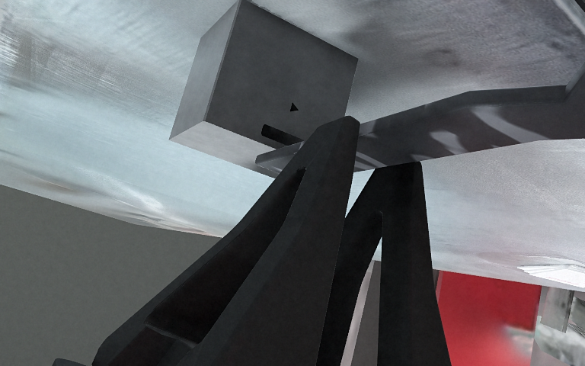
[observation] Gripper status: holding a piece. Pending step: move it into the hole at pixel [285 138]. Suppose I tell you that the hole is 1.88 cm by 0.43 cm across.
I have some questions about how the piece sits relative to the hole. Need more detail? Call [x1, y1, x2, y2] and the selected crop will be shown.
[210, 90, 440, 320]
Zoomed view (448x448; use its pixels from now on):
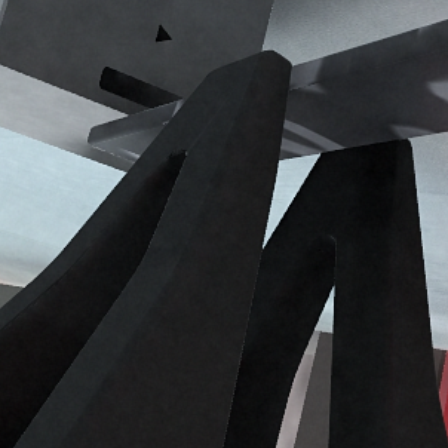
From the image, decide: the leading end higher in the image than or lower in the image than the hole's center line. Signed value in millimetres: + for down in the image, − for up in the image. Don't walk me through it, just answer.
9.4
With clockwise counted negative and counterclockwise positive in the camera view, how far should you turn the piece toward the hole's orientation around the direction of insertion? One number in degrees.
+2°
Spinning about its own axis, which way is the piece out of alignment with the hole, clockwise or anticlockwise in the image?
It's out clockwise.
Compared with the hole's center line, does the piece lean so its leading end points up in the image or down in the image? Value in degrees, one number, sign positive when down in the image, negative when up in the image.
1
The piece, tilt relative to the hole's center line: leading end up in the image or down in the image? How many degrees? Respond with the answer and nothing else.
1 degree down
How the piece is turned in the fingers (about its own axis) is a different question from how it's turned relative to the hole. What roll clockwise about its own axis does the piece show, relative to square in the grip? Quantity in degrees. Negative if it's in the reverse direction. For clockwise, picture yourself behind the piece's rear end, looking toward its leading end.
-8
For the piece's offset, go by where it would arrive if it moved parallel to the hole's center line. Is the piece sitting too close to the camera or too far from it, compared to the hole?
Too close
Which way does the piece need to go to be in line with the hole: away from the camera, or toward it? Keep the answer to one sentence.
It needs to go away from the camera.
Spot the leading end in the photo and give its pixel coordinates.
(134, 153)
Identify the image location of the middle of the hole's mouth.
(146, 94)
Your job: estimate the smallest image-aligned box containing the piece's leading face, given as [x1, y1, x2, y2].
[86, 124, 181, 180]
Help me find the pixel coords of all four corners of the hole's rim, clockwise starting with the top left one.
(104, 65), (193, 101), (187, 123), (97, 87)
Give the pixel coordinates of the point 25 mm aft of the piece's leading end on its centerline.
(208, 135)
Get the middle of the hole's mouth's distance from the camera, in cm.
18.0 cm
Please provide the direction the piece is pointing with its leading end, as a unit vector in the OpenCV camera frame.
[-0.46, 0.08, 0.88]
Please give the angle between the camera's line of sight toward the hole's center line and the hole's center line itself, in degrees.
28
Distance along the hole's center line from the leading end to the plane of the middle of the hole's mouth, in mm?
5.5 mm
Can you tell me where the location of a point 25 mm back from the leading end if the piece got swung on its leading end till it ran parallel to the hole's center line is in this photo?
(209, 137)
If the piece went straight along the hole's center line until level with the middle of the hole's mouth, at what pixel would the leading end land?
(120, 155)
